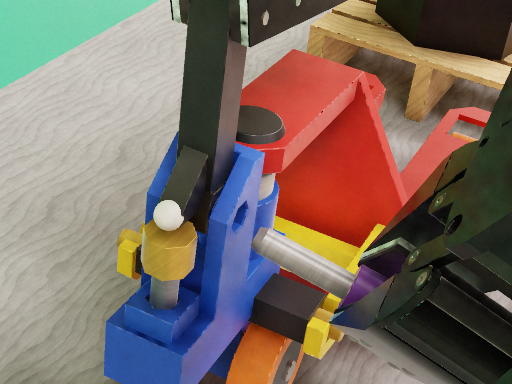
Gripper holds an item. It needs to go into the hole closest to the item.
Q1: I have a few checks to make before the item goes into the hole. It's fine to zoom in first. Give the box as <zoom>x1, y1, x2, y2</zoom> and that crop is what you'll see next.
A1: <zoom>230, 190, 400, 360</zoom>
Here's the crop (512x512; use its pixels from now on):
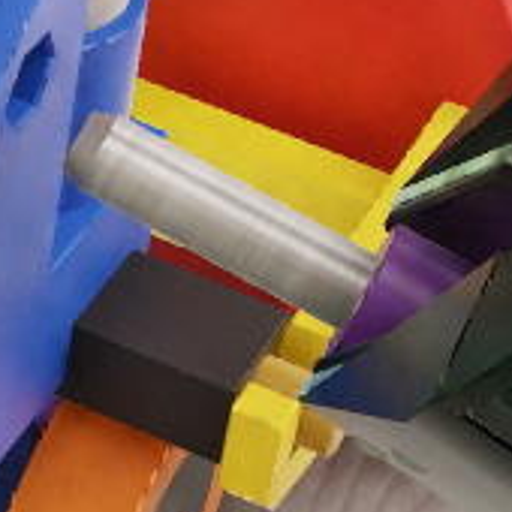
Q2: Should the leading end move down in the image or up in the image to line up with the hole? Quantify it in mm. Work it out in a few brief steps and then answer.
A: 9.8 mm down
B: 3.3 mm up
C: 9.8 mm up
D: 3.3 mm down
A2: Leading end at (76, 140), hole at (30, 83)
Gap along the axis ≈ 6.0 mm
Pushed straight in, it lands at (20, 117)
Its miss has a component of 35.1 px down in the image
Scale that way ≈ 10.53 px/mm
Offset = 35.1 / 10.53 = 3.3 mm
Answer: B
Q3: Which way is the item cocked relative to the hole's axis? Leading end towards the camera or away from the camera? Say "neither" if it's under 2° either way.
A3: towards
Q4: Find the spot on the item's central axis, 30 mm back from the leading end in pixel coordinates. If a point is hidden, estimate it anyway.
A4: (356, 292)
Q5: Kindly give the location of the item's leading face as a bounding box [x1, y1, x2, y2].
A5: [58, 106, 94, 173]
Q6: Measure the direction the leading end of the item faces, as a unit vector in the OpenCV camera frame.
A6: [-0.88, -0.47, 0.06]
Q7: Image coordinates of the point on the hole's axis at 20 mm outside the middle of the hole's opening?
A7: (220, 160)
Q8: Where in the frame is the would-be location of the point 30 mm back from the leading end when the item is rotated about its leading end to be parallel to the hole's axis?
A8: (367, 259)
